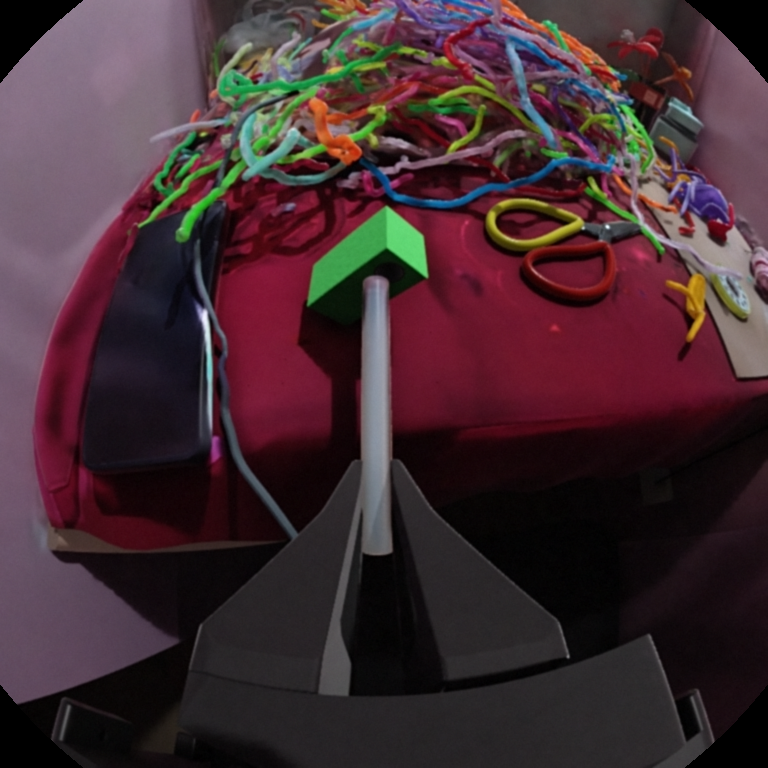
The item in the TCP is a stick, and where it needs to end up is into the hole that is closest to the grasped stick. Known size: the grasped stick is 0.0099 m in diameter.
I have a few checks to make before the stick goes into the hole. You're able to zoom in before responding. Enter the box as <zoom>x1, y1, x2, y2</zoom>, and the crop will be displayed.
<zoom>320, 250, 450, 380</zoom>
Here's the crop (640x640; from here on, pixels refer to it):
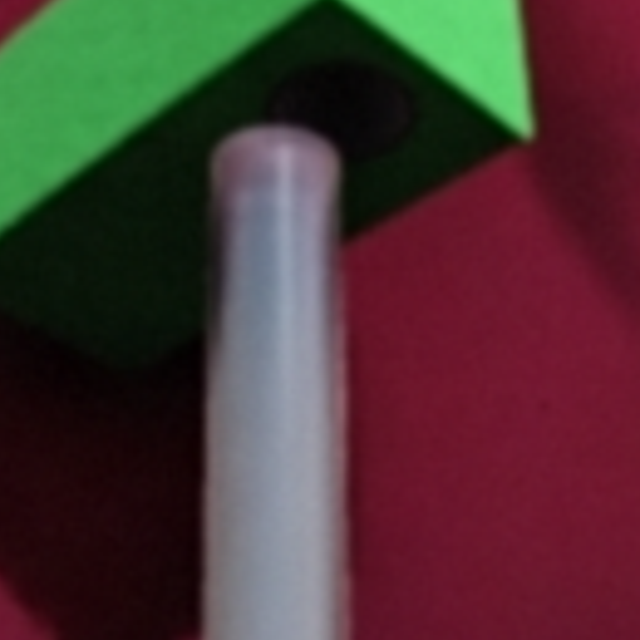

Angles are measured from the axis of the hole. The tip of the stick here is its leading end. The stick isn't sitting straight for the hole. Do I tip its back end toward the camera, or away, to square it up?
Toward

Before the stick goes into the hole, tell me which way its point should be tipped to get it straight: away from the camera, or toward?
Away

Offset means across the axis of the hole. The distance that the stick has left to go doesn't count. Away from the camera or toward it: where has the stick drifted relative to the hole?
Away from it

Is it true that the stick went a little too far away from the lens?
Yes

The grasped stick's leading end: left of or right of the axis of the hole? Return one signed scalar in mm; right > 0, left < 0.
-5.2

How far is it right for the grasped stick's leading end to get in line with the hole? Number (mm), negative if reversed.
5.2

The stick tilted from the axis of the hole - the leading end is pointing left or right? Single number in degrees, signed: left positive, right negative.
1
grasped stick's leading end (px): (274, 162)
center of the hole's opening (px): (340, 113)
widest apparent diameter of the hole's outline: 133 px
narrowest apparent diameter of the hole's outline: 89 px
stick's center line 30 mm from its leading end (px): (275, 509)
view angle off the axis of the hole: 47°
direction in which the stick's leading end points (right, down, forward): [-0.01, -0.95, 0.30]
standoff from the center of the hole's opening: 3.8 mm
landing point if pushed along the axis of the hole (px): (275, 127)
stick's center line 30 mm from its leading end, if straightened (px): (270, 487)
